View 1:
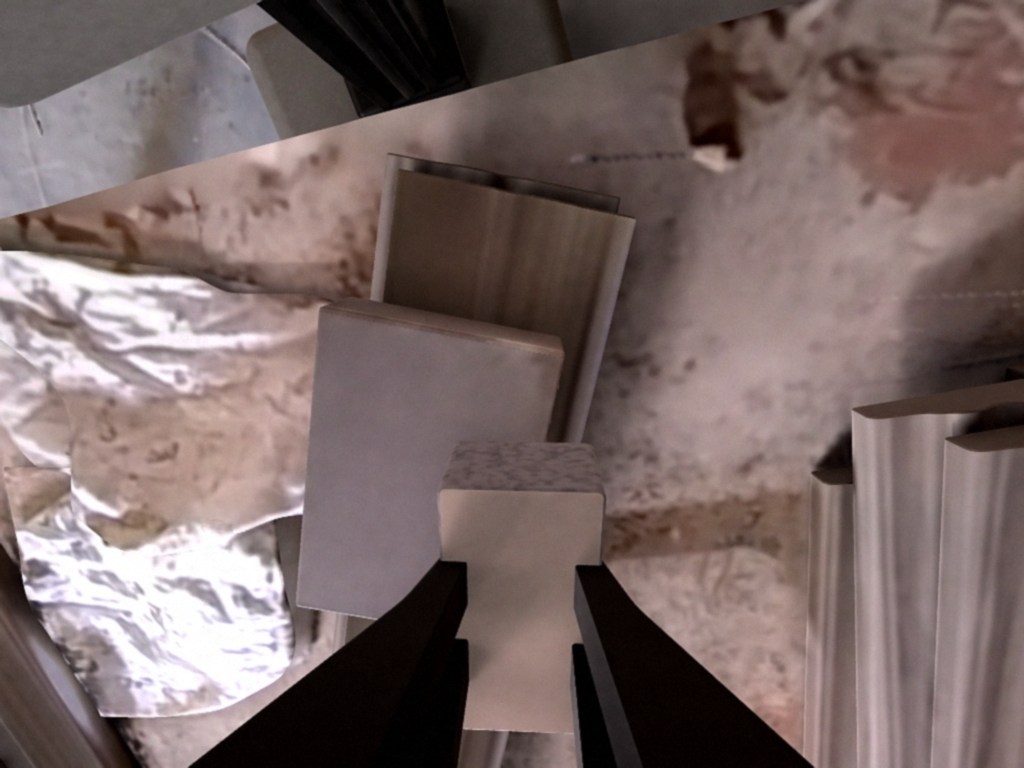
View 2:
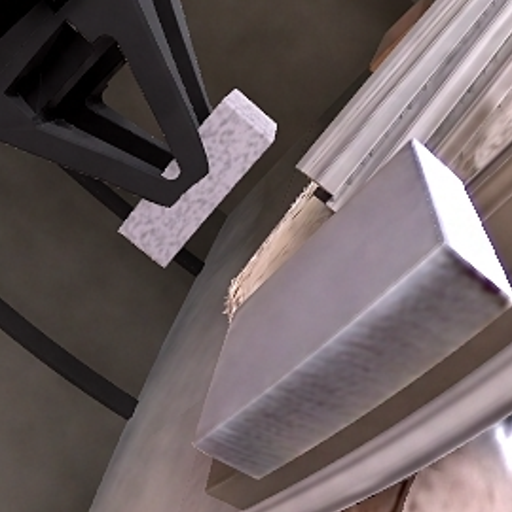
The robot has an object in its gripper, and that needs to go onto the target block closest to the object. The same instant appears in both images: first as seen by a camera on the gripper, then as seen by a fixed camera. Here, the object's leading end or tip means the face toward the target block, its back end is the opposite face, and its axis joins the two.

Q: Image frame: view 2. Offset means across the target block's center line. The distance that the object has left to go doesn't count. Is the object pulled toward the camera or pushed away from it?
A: pushed
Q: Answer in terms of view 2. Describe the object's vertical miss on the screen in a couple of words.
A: Too far up
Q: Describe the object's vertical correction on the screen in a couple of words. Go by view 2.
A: Move it down
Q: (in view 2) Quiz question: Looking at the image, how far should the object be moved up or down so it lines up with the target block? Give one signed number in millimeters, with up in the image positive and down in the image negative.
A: -8.4 mm
